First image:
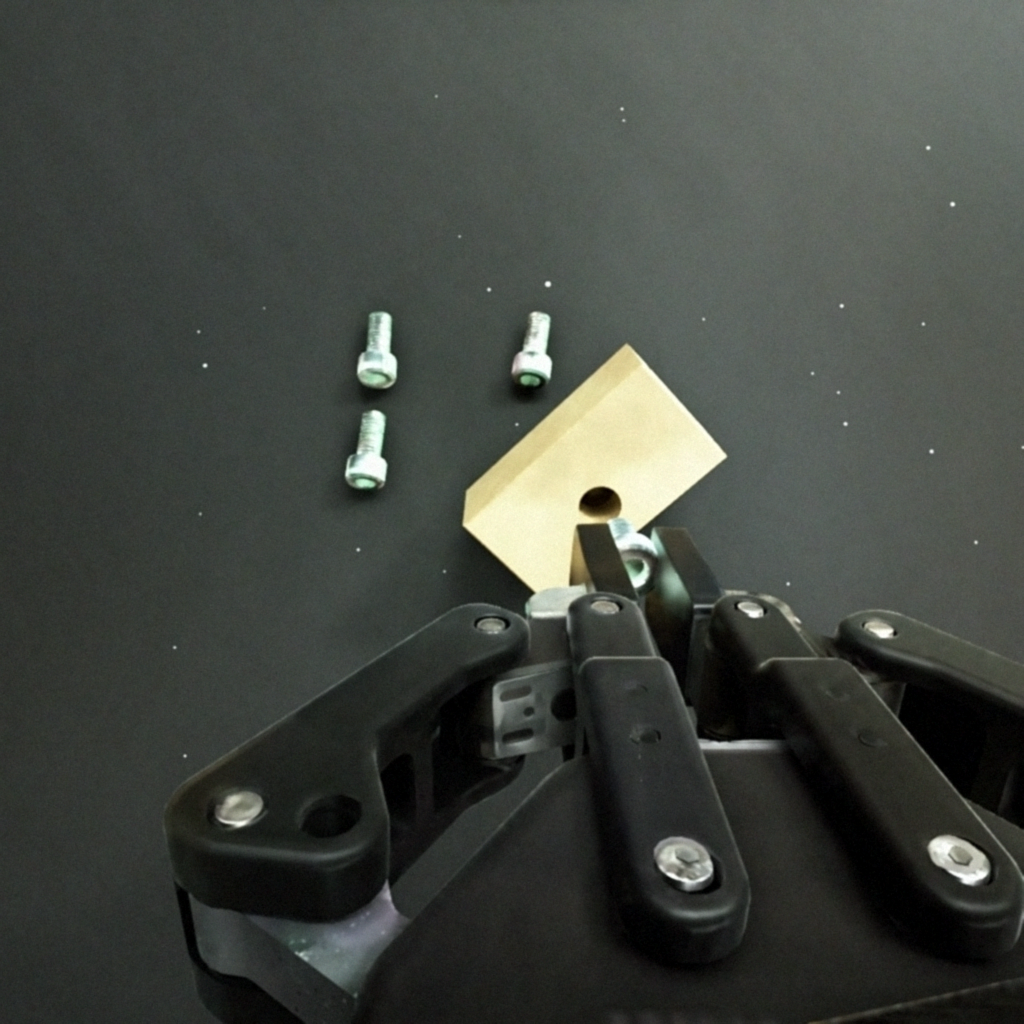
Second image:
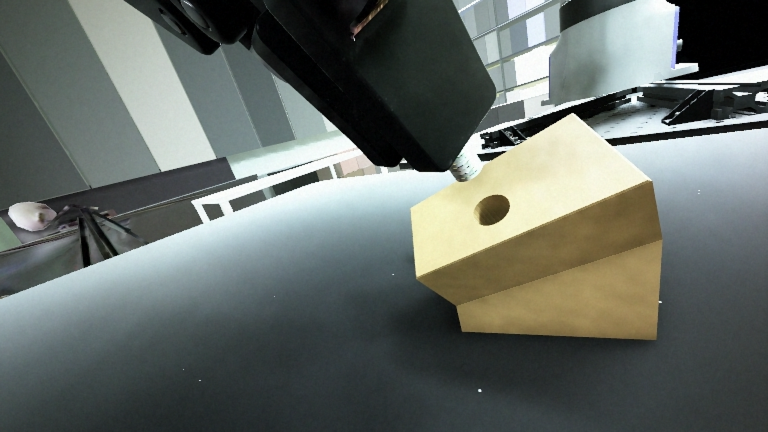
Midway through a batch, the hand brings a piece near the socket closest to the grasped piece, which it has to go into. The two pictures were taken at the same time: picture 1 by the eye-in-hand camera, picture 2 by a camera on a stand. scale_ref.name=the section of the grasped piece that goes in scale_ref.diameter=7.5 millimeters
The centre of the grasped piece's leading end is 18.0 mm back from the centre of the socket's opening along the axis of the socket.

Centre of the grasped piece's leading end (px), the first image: (618, 532)
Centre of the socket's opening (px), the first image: (600, 506)
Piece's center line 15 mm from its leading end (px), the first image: (627, 556)
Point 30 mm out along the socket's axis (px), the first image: (616, 557)
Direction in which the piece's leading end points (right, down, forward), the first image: [0.00, -0.32, 0.95]
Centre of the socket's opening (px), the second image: (490, 209)
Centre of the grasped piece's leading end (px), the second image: (468, 170)
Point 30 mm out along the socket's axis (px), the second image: (435, 141)
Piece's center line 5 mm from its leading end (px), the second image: (458, 157)
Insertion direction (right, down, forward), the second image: [0.66, 0.53, 0.53]
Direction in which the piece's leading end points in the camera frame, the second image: [0.63, 0.59, 0.50]
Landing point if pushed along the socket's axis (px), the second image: (498, 208)
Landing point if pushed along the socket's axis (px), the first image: (608, 504)

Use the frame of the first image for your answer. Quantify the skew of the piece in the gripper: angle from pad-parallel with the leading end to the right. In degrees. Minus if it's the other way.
2

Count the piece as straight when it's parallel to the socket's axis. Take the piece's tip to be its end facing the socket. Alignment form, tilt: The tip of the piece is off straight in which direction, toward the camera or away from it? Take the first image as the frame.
The tip is off straight by 4° away from the camera.

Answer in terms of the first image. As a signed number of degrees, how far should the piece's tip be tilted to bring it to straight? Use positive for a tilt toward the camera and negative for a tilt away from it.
+4°

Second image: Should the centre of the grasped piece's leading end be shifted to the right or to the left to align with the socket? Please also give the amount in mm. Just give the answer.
Left, 1.8 mm
